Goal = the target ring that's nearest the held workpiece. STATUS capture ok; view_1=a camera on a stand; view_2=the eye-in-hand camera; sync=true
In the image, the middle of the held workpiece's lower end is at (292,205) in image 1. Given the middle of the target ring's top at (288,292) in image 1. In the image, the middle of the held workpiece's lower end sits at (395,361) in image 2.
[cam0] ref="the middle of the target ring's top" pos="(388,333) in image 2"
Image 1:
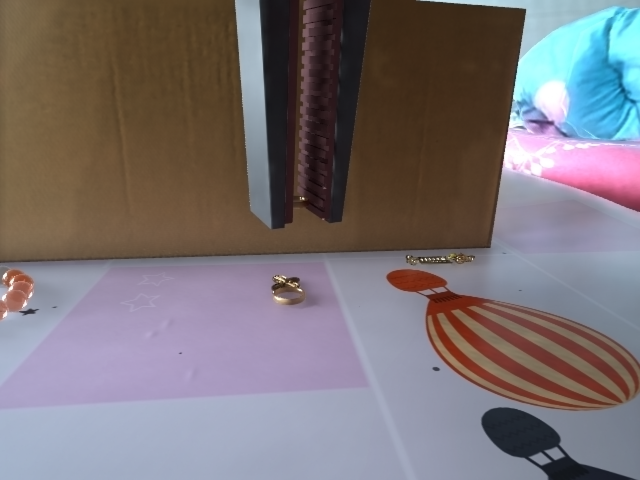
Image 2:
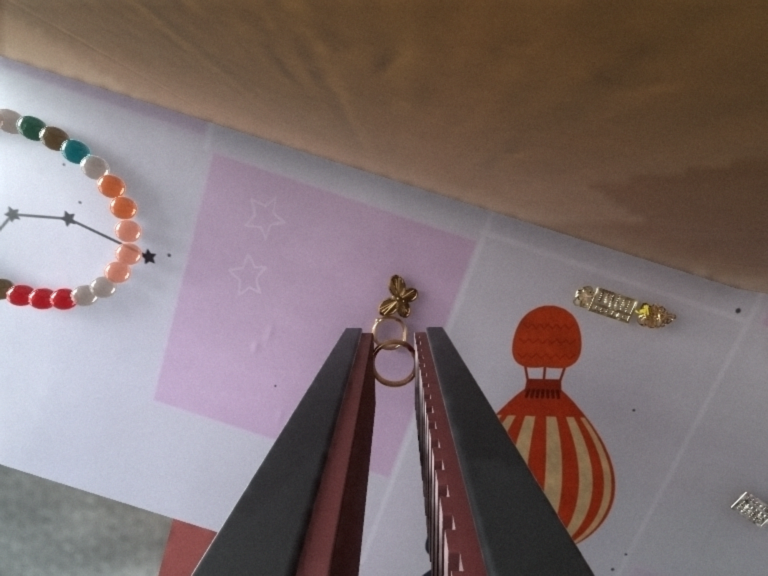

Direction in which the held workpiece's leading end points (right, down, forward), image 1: [-0.02, 0.95, 0.30]
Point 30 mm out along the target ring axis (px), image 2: (385,364)
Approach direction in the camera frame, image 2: [0.04, -0.15, 0.99]
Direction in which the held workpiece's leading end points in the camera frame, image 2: [0.03, -0.15, 0.99]
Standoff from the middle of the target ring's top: 33.2 mm
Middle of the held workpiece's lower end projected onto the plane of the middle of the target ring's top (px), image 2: (396,327)
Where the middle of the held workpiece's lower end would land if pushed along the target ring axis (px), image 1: (292,289)

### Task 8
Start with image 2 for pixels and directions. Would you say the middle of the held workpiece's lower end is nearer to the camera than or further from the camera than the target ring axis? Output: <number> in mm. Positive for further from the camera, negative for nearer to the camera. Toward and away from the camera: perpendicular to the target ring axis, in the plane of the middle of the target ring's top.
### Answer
-2.2

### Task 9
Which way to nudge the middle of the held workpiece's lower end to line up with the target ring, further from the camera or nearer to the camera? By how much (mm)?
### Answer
2.2 mm further

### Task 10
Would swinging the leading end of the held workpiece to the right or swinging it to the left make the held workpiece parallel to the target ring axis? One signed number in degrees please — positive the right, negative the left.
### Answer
0

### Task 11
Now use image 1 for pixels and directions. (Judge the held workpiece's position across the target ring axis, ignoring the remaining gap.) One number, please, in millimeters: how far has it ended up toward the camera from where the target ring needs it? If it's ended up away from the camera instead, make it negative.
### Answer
-2.9 mm

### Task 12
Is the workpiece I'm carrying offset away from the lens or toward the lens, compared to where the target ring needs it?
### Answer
It's offset away from the lens.
